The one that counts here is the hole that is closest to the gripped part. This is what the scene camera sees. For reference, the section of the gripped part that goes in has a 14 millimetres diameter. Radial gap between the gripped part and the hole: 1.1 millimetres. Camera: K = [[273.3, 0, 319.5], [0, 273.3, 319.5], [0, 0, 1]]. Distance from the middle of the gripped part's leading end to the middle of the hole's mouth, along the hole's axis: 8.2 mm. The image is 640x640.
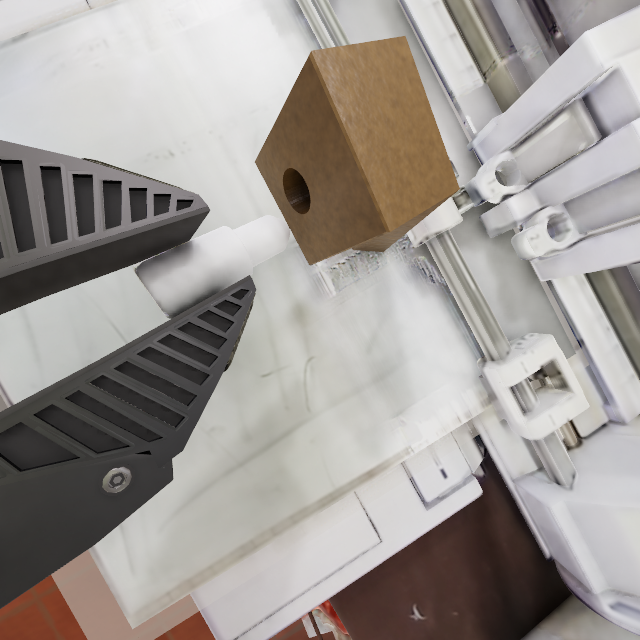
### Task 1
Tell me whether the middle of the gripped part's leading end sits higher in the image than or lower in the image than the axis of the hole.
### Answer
lower
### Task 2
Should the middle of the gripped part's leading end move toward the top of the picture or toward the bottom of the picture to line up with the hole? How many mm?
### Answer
9.9 mm up
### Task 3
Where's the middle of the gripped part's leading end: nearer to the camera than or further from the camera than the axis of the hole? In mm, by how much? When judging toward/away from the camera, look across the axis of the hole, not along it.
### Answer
3.9 mm further
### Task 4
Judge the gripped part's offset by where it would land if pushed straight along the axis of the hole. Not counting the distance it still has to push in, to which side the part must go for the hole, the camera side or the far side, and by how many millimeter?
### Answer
To the camera side, 3.9 mm.
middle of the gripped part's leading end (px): (285, 228)
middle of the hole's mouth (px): (296, 192)
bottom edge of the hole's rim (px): (305, 213)
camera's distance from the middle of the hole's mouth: 11.2 cm
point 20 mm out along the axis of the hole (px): (250, 211)
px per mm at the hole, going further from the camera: 1.5
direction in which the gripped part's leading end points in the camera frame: [0.73, -0.53, 0.43]
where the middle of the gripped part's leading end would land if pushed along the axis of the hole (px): (302, 220)
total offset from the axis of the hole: 10.6 mm
